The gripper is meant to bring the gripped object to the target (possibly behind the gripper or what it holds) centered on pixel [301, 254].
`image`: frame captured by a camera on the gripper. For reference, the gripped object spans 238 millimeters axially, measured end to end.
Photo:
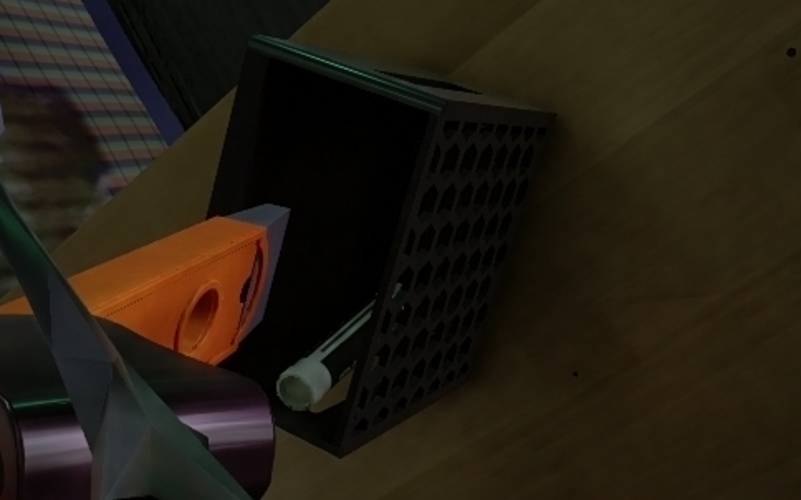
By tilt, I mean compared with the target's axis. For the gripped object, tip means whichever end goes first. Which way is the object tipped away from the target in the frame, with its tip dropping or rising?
rising

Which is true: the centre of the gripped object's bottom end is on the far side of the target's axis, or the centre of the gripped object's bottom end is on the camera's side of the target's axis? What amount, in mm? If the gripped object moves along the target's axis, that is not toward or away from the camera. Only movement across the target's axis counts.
3 mm to the far side

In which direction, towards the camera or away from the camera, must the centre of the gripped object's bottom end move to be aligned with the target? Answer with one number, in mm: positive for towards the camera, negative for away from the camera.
3

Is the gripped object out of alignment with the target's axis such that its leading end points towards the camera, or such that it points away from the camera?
Away

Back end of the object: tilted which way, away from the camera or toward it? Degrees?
Toward the camera, 8.5°

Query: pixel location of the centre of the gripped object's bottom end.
(264, 262)

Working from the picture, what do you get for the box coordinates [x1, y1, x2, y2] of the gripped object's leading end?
[239, 200, 291, 322]

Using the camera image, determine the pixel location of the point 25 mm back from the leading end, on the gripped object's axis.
(234, 280)

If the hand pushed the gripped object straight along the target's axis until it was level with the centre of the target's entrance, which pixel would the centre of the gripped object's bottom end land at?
(295, 256)

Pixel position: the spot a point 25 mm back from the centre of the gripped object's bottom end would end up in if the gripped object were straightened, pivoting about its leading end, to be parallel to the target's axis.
(221, 270)

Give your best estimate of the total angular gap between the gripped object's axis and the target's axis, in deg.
12.2
